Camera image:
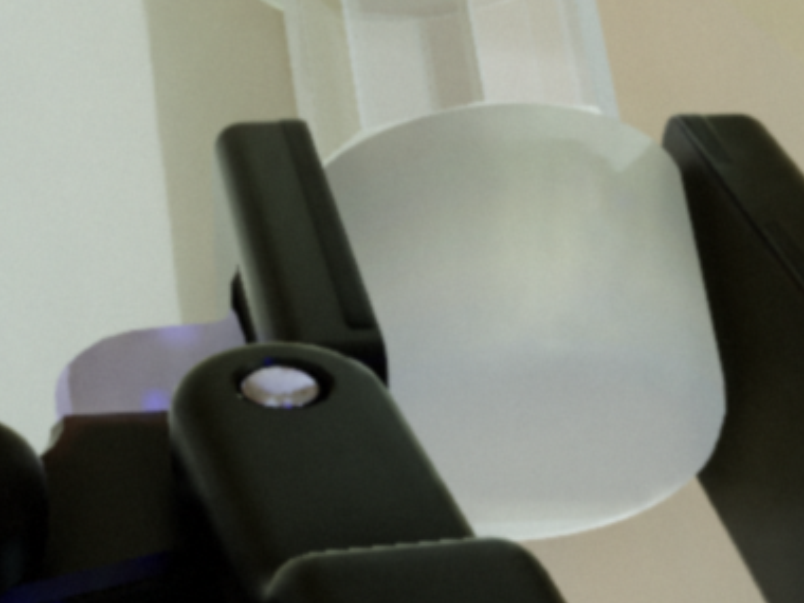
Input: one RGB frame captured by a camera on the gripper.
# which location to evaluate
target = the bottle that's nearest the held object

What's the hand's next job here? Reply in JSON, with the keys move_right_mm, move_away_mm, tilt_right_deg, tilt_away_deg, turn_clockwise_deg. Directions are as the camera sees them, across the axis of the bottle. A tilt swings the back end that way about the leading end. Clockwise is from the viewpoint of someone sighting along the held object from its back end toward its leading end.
{"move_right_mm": -0.6, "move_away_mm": 0.0, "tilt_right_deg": 1, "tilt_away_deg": 16, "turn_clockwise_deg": 0}
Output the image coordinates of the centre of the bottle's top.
(465, 158)
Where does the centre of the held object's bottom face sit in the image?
(484, 218)
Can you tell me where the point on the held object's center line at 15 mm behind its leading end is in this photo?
(514, 403)
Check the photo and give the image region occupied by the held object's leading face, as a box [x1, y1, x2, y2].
[287, 101, 685, 321]
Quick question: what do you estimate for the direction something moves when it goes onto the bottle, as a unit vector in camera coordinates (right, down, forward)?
[-0.07, -0.91, 0.40]
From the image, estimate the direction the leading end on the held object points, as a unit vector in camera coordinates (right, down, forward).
[0.01, -0.78, 0.63]
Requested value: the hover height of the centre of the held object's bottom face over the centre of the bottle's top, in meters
0.0047 m
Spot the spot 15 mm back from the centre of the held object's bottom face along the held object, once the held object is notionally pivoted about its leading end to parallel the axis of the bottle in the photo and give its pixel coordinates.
(519, 424)
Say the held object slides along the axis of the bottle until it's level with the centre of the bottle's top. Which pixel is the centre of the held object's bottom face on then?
(473, 157)
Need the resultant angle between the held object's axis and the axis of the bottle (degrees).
16°
